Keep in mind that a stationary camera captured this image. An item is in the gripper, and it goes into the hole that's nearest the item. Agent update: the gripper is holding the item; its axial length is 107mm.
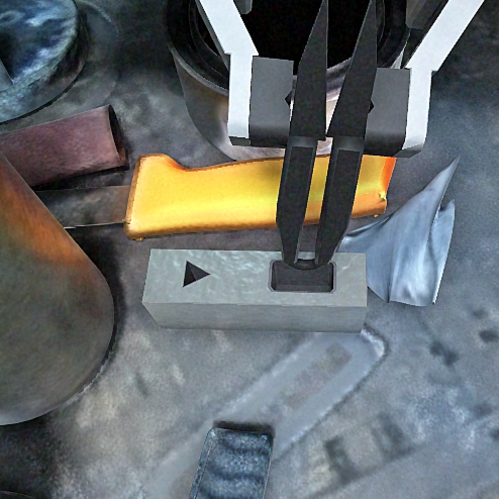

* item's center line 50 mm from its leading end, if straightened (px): (302, 184)
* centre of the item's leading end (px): (303, 267)
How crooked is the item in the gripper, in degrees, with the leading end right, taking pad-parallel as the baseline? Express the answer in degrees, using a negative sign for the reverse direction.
-0.1
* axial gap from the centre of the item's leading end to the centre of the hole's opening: 2.9 mm
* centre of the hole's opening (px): (302, 276)
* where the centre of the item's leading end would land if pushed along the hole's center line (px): (304, 270)
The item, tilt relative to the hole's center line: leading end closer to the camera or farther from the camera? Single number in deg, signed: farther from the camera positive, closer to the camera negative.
-0.1
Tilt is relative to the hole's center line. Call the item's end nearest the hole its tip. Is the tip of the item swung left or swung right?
It's swung left.
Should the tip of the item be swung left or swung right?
It should be swung right.
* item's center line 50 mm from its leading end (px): (318, 184)
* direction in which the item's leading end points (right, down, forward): [-0.07, 0.42, 0.90]
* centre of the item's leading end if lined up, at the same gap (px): (302, 272)
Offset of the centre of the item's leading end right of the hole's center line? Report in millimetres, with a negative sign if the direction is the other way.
0.6
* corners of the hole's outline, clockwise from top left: (272, 260), (333, 262), (333, 292), (270, 290)
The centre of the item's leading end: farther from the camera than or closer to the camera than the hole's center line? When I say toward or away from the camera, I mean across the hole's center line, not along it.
farther
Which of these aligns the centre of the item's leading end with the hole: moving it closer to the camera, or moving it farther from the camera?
closer
